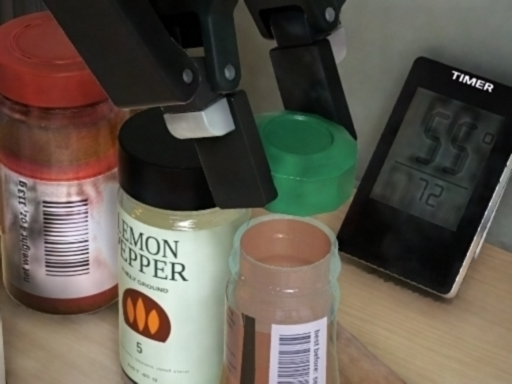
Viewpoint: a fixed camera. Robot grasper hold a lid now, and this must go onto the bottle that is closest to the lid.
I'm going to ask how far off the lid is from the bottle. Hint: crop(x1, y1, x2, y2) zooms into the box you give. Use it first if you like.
crop(170, 90, 410, 330)
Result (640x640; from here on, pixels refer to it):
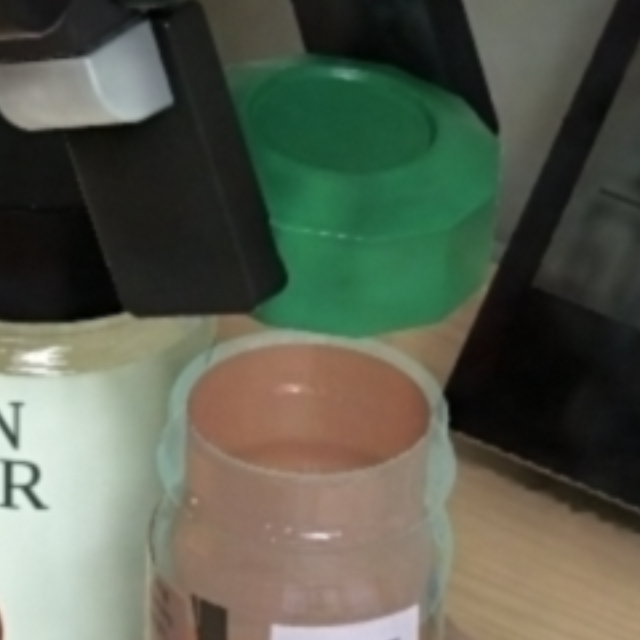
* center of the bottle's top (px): (308, 402)
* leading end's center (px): (323, 239)
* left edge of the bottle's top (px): (168, 396)
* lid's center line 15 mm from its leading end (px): (339, 136)
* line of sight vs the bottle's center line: 56°
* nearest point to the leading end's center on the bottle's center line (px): (316, 230)
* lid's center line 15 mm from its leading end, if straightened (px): (328, 132)
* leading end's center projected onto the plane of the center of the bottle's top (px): (315, 412)

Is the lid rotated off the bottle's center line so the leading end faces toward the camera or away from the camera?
away

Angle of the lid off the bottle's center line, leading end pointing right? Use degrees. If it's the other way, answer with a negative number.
-5

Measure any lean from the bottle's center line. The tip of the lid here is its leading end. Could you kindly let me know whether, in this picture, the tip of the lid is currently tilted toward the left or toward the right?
The tip is tilted toward the left.

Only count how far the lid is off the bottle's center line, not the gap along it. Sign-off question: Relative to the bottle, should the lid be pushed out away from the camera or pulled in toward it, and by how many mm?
Out away from the camera, 2.2 mm

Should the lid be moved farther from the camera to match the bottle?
Yes
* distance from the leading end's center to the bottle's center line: 0.24 cm
